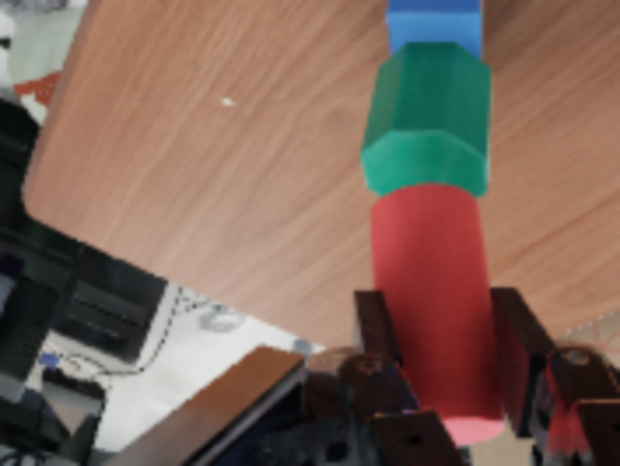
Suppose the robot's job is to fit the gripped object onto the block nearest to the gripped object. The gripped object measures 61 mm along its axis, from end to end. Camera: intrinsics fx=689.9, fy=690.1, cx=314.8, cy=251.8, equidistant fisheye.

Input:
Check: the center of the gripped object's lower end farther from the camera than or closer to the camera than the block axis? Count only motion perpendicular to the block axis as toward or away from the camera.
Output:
Closer

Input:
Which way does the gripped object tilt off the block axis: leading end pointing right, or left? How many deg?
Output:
Left, 10.4°

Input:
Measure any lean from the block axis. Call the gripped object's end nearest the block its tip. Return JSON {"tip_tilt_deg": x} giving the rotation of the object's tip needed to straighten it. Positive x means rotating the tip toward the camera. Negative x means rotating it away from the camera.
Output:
{"tip_tilt_deg": -5.7}
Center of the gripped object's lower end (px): [424, 212]
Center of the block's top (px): [424, 175]
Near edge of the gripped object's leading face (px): [429, 181]
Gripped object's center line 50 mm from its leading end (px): [439, 391]
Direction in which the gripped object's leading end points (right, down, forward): [0.00, -0.88, 0.47]
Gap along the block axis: 19.9 mm
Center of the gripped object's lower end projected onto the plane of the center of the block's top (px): [430, 158]
